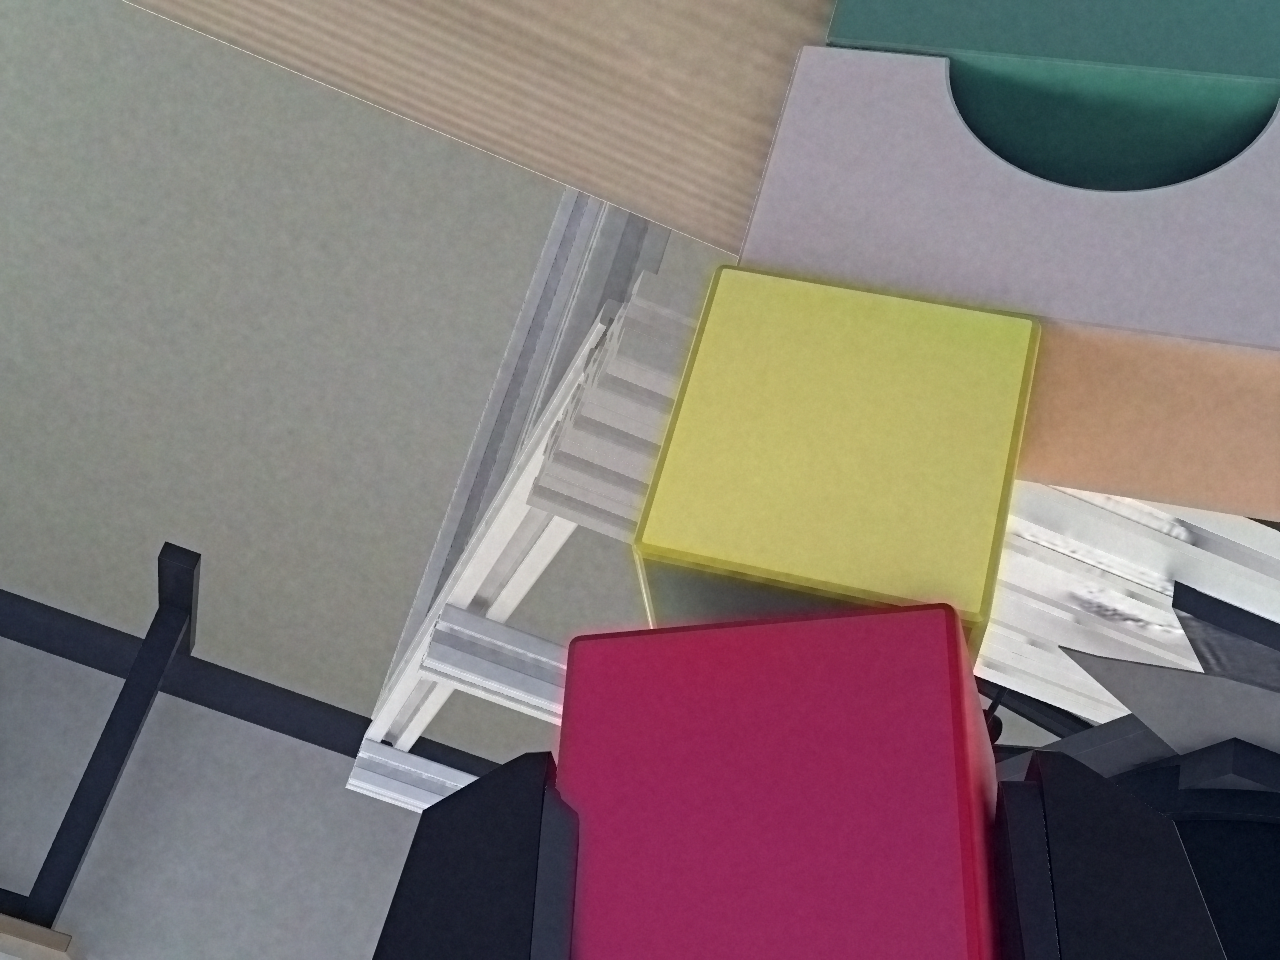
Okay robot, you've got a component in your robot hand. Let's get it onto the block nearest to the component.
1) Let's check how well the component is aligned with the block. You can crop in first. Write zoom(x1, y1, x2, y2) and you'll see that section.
zoom(490, 330, 1120, 960)
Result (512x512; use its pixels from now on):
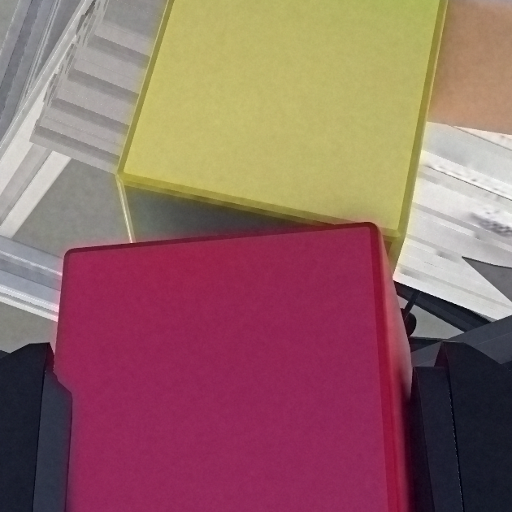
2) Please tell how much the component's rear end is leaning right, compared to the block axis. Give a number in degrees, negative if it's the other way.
12
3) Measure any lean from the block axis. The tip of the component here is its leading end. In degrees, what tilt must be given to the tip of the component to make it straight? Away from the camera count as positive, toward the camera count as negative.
-7°
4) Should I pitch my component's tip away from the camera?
No.
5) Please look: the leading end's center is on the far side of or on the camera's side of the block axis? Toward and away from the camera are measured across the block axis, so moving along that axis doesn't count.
Camera's side
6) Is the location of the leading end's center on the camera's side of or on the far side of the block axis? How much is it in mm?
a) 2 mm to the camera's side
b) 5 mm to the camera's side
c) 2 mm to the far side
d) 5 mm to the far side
b
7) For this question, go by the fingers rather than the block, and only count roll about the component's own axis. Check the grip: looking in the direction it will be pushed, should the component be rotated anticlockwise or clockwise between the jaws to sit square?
It should be rotated clockwise between the jaws.
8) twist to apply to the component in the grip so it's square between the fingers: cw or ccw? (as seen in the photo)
cw
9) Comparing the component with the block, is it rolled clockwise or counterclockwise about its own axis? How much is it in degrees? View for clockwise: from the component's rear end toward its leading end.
13° counterclockwise
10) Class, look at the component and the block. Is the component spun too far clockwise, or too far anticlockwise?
anticlockwise
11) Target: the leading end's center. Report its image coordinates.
[245, 296]
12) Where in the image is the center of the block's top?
[253, 264]
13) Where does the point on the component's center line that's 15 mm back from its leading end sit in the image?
[245, 438]
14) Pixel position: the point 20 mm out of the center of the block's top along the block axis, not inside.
[211, 443]
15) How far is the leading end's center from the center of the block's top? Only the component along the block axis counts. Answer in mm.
5 mm
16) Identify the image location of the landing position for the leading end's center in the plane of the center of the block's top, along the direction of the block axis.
[257, 247]
